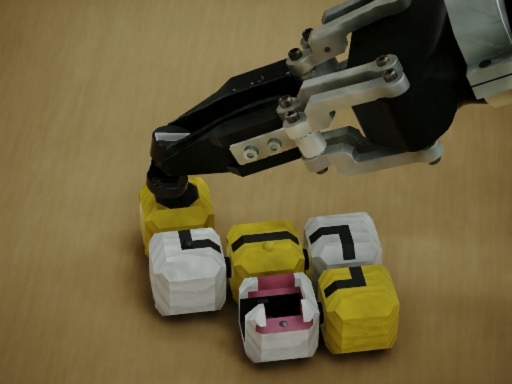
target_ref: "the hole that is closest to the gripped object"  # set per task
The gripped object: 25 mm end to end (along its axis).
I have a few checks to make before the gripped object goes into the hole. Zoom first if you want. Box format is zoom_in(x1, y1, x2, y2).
zoom_in(110, 120, 250, 260)
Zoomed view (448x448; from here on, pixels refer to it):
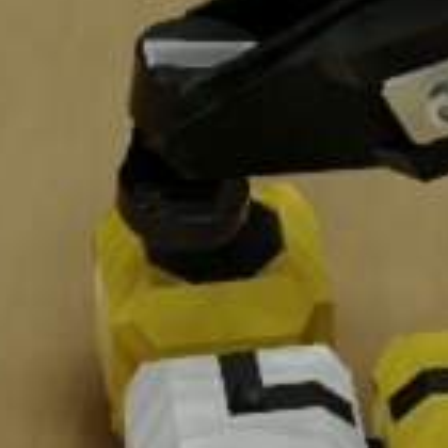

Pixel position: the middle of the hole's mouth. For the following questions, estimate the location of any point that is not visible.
(211, 235)

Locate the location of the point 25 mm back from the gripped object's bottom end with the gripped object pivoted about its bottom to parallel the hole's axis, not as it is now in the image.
(175, 66)

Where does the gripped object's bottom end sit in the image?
(178, 217)

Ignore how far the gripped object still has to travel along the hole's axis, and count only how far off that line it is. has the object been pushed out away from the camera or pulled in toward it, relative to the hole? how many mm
pulled in toward the camera, 4.9 mm

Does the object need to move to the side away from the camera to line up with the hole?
Yes

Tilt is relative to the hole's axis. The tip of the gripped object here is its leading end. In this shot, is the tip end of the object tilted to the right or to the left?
It's tilted to the left.

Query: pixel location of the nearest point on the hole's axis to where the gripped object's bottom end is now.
(210, 191)

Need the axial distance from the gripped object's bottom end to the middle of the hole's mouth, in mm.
7.5 mm

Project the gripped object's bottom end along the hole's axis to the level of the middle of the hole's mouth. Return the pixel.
(179, 261)

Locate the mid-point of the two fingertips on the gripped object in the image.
(156, 106)

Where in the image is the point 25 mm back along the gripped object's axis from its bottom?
(202, 55)

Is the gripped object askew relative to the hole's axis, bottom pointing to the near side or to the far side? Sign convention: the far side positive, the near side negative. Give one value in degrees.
-5.5

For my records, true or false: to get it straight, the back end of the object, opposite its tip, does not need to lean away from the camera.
True

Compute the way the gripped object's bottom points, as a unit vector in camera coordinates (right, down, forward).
[-0.14, 0.81, 0.57]
